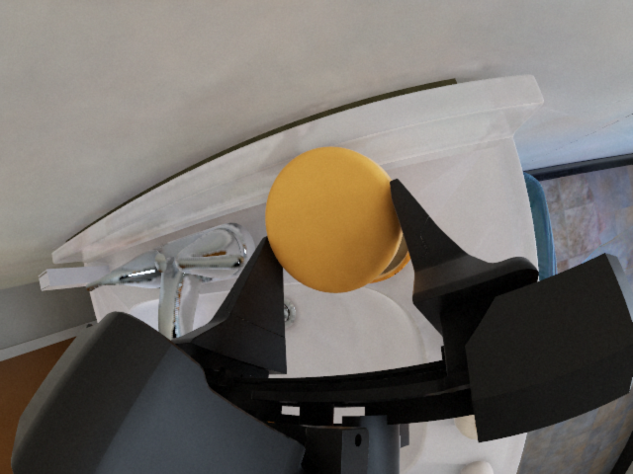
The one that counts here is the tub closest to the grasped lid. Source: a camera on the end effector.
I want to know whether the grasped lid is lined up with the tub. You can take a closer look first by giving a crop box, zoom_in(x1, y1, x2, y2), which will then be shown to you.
zoom_in(220, 90, 480, 350)
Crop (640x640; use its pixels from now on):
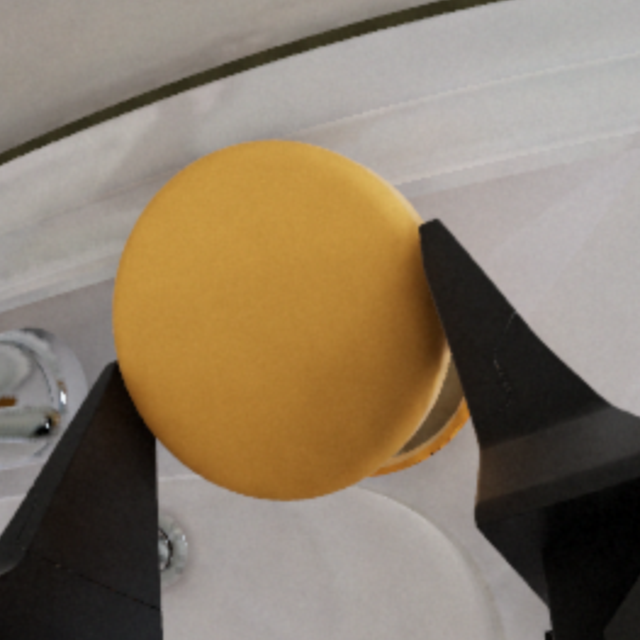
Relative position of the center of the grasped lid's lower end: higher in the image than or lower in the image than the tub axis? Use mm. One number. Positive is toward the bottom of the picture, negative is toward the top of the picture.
-8
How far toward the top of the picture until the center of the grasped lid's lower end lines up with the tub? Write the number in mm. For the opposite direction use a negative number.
-8
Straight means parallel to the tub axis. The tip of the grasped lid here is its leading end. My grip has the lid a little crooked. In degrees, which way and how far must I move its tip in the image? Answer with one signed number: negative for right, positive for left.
9°
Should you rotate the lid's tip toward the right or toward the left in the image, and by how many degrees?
Toward the left, 9°
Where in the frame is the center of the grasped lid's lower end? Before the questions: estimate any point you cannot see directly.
[280, 319]
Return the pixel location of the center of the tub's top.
[352, 349]
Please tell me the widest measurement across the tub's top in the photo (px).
262
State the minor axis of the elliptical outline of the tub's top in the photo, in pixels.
253
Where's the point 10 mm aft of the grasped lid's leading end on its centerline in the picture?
[260, 324]
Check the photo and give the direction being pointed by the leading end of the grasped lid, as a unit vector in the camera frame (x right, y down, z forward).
[0.46, -0.14, 0.88]
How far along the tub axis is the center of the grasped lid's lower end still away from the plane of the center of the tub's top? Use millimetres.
Hard to tell from nearly end-on: about 19 to 38 mm. A side view would settle it.
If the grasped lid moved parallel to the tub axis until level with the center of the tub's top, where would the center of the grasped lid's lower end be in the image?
[314, 318]
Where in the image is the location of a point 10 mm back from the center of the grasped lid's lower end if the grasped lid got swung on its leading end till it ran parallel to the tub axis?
[267, 320]
